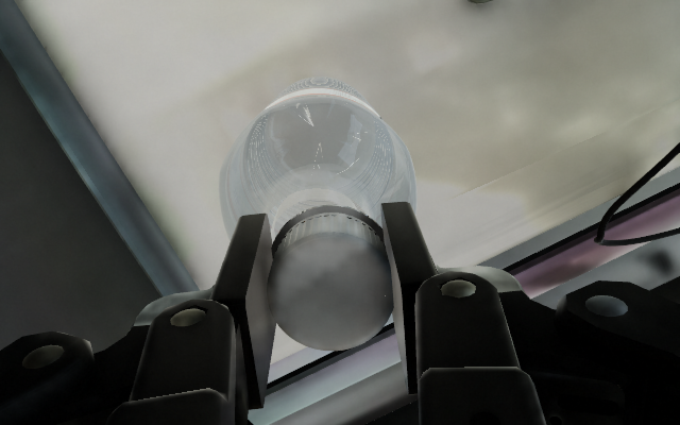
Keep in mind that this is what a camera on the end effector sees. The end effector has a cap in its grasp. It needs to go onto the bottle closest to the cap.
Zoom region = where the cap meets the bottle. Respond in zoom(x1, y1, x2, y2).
zoom(220, 150, 440, 370)
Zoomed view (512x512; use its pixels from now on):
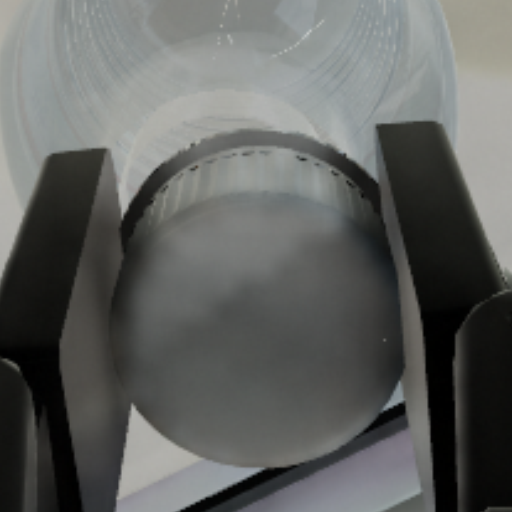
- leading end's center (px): (260, 265)
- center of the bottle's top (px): (226, 222)
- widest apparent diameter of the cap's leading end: 289 px
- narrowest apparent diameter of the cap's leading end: 268 px
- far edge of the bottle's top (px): (226, 327)
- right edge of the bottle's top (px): (338, 222)
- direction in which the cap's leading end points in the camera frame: [-0.01, -0.29, 0.96]
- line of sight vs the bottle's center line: 18.7 degrees
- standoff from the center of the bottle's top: 6.9 mm
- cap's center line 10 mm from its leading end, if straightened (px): (261, 305)
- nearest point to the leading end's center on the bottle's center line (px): (225, 245)
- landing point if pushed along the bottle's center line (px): (259, 240)
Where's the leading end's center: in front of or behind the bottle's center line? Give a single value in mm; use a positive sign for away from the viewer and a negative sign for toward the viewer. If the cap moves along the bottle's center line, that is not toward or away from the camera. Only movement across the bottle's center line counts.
+1.9
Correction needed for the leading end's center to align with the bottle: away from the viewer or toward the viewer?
toward
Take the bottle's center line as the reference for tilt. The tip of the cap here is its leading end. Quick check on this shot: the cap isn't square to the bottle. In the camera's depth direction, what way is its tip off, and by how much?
Toward the camera, 1.6°
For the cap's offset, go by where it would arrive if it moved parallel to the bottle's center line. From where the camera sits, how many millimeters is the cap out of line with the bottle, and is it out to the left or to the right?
3.3 mm, to the right
